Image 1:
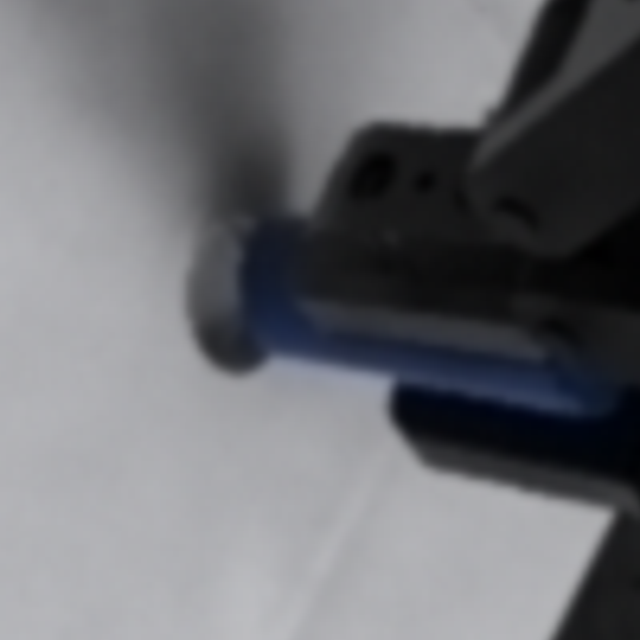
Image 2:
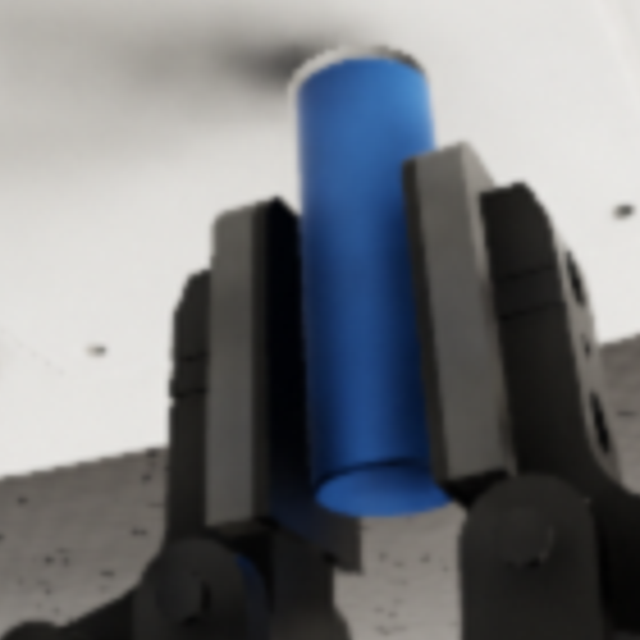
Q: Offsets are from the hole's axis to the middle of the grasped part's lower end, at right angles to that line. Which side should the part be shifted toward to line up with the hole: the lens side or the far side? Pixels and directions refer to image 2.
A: the far side
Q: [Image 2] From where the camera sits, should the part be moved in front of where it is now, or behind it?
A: behind
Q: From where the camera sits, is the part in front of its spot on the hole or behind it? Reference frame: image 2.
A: in front
